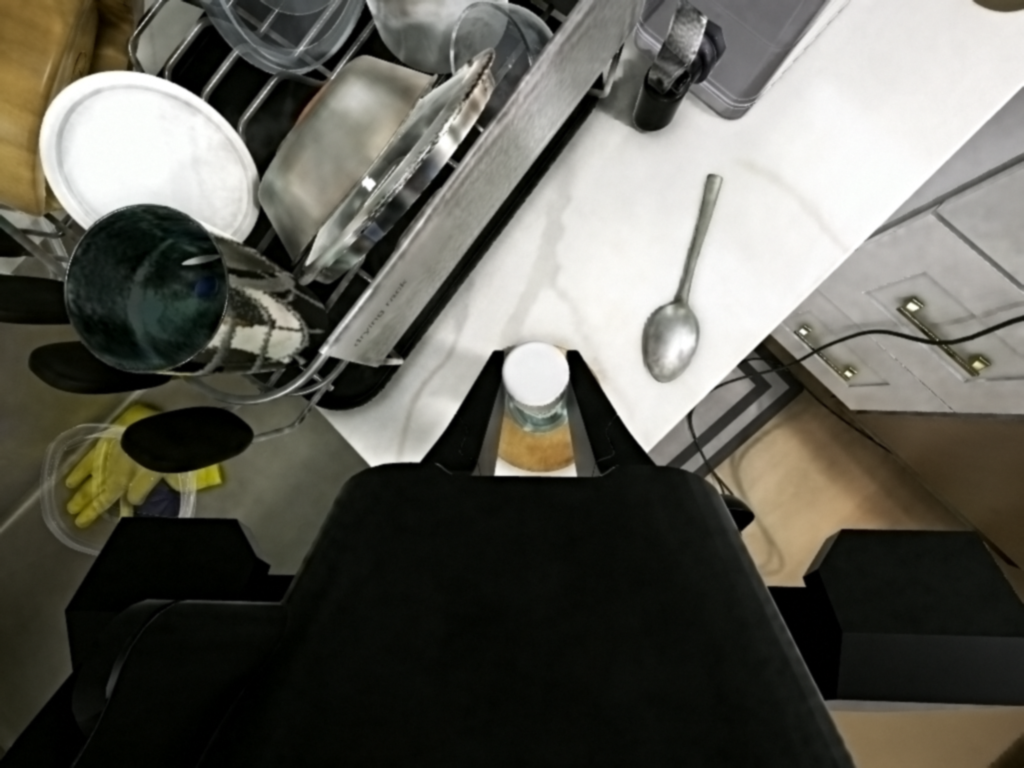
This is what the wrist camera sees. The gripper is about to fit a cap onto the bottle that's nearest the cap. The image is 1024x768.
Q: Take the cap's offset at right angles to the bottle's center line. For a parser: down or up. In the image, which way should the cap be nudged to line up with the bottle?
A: down
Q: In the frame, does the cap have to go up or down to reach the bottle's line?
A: It has to go down in the frame.
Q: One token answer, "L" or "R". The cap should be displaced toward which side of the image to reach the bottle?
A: R
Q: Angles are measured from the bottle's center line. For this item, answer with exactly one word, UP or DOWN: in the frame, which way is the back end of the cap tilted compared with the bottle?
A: UP
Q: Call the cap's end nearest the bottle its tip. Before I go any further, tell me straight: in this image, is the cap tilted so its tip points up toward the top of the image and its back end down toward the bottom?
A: No
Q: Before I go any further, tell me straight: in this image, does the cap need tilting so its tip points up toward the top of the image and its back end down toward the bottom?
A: Yes
